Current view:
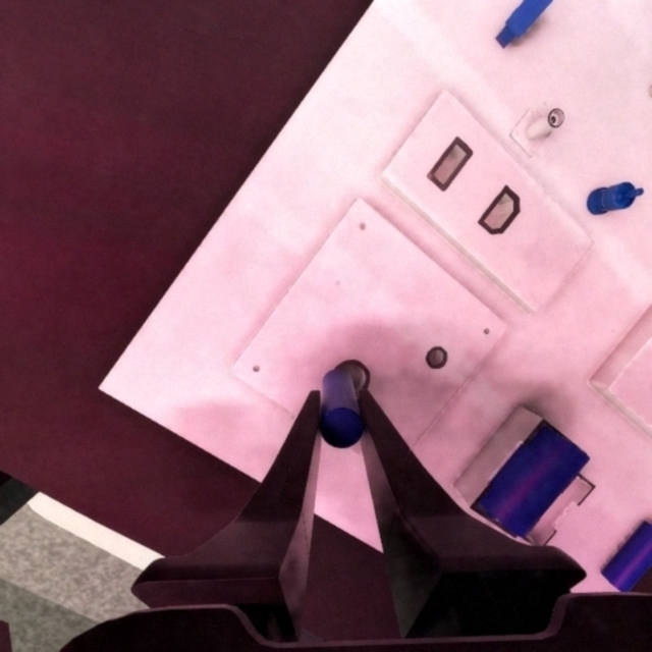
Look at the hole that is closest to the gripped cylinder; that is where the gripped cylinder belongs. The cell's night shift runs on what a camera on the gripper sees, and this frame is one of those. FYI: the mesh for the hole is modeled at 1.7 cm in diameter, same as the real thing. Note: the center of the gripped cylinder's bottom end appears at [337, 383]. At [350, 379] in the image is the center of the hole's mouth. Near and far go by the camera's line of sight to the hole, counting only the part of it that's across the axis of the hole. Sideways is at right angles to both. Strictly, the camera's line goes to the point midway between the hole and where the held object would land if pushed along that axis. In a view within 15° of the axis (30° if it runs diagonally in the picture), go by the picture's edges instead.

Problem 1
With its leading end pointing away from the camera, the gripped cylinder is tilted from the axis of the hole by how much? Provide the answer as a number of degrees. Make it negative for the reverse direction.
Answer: 5

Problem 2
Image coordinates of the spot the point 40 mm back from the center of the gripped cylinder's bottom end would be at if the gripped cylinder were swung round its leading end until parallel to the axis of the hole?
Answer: [353, 418]

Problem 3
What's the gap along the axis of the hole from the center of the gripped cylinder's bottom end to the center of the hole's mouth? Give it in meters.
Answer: 0.0031 m

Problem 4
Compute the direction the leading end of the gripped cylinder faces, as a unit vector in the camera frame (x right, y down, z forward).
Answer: [0.01, -0.14, 0.99]

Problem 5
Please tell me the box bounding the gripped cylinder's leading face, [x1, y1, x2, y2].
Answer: [321, 368, 352, 397]

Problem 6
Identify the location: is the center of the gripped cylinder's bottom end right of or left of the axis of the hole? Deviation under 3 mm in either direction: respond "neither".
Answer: left

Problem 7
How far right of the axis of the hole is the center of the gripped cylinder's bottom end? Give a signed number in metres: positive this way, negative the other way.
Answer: -0.0071

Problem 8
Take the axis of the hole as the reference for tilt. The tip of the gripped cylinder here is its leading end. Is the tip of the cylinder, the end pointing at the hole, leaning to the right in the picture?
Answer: Yes

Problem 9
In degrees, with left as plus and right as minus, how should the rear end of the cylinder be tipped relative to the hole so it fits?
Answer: -6°

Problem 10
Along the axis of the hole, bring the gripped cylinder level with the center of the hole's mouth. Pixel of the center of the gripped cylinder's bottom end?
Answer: [336, 381]
